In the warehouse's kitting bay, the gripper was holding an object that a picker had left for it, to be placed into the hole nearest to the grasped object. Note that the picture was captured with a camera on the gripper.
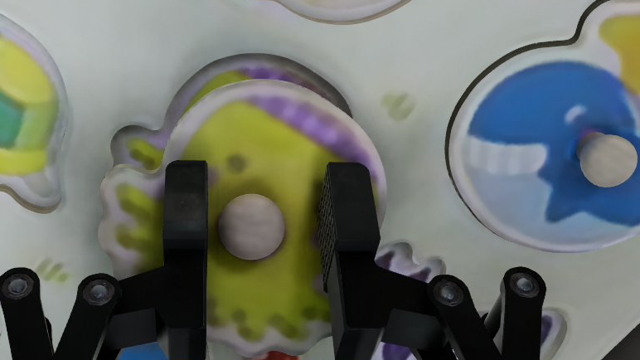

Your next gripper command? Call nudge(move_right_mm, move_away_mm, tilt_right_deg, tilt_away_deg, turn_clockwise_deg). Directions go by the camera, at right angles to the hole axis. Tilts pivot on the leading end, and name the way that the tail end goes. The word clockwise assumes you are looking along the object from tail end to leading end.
nudge(0.9, 3.4, 0, 14, 0)
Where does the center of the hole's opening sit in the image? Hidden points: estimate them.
(239, 176)
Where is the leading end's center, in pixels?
(246, 224)
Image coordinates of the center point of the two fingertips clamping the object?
(264, 198)
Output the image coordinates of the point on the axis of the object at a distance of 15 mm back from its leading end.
(251, 247)
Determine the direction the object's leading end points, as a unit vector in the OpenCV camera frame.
[-0.05, -0.20, 0.98]
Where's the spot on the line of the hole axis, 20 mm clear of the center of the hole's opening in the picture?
(248, 216)
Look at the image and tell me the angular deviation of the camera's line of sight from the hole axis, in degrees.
27 deg
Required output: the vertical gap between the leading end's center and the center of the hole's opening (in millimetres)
29.1 mm
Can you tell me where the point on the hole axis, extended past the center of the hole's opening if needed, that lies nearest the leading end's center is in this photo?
(253, 237)
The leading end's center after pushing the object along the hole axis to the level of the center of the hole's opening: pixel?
(232, 164)
